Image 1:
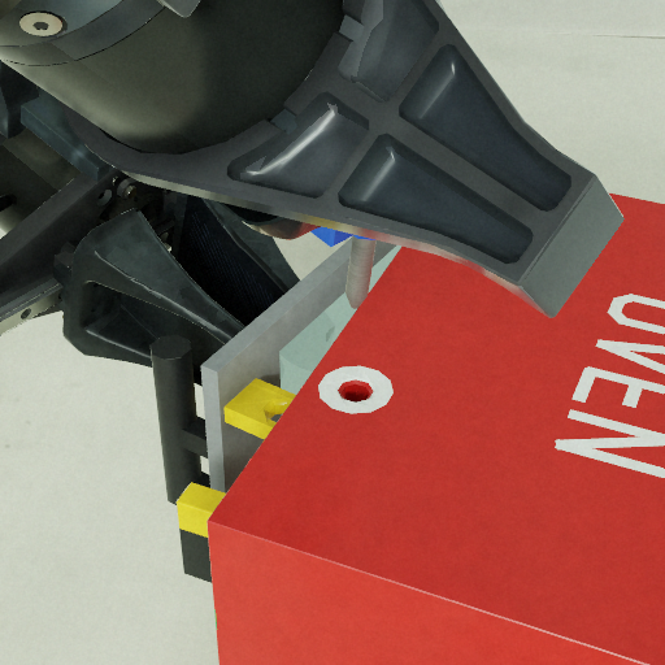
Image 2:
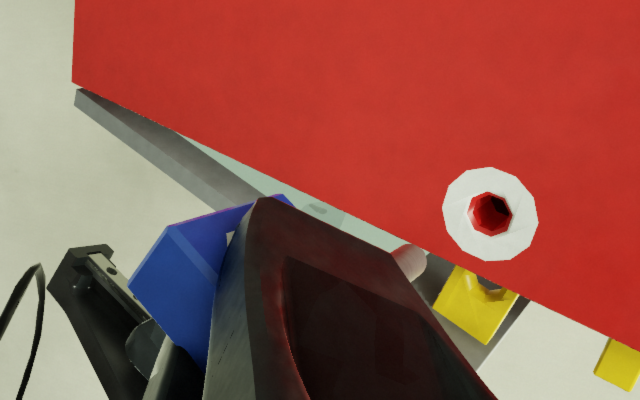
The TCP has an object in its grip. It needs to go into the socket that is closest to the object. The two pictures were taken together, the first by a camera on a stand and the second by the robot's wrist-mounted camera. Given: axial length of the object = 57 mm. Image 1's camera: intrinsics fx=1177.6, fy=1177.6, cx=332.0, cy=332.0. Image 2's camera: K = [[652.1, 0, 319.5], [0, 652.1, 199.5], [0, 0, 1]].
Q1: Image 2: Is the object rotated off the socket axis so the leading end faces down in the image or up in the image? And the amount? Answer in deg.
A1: down, 6 degrees
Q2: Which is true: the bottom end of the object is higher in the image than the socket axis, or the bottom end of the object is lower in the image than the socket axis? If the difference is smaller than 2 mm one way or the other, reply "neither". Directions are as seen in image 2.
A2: neither
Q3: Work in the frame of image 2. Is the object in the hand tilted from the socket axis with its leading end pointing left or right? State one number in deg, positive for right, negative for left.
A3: -6
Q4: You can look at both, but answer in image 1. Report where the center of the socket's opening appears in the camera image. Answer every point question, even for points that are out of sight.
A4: (355, 389)
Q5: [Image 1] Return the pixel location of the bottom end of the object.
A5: (354, 306)
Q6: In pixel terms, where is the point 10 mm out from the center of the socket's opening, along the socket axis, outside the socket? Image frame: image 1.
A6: (356, 360)
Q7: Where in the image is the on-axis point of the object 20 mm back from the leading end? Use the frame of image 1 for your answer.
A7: (363, 248)
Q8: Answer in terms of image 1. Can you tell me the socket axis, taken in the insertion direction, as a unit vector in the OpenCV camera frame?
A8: [0.00, 0.80, 0.60]
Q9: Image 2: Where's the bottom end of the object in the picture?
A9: (419, 253)
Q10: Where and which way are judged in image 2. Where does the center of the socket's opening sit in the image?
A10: (488, 215)
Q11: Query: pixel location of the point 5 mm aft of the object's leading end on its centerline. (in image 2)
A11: (410, 260)
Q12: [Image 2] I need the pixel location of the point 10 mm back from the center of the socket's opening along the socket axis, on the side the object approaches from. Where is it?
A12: (470, 228)
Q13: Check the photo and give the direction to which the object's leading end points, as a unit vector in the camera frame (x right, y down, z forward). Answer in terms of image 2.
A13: [0.46, -0.16, 0.87]
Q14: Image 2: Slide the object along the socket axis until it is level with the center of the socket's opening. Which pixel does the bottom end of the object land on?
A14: (468, 217)
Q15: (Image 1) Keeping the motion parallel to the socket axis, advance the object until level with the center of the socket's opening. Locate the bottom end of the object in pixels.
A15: (353, 379)
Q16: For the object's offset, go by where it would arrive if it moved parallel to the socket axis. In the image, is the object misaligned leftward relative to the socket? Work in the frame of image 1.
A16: Yes
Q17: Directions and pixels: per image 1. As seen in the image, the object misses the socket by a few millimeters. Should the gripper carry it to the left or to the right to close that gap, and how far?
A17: To the right, 0.7 mm
